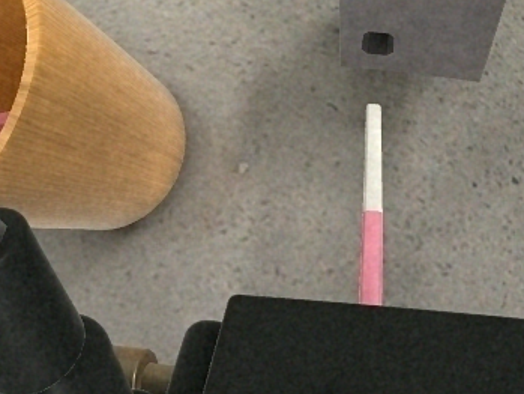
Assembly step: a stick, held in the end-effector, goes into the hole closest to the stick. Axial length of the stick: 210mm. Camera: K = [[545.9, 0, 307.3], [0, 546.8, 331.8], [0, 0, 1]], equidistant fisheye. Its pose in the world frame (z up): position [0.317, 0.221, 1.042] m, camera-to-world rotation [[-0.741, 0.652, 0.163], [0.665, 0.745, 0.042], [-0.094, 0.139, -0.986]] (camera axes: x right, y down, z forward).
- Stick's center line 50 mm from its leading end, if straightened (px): [360, 244]
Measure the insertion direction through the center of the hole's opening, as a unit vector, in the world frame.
[-0.68, -0.62, -0.39]
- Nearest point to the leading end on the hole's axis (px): [373, 95]
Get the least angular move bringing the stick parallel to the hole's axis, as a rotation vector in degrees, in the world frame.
[2, 0, -3]
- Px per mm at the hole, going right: 3.0
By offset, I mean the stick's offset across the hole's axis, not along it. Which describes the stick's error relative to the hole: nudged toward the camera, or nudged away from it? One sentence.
It's nudged away from the camera.
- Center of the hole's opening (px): [377, 43]
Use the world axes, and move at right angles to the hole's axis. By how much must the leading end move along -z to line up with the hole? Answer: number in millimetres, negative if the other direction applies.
-5
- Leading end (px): [373, 106]
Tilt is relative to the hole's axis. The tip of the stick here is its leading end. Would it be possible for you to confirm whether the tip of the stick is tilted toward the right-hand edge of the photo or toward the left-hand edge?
It is tilted toward the left-hand edge.
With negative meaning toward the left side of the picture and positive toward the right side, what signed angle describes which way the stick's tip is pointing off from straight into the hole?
-3.6°
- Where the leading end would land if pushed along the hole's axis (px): [377, 54]
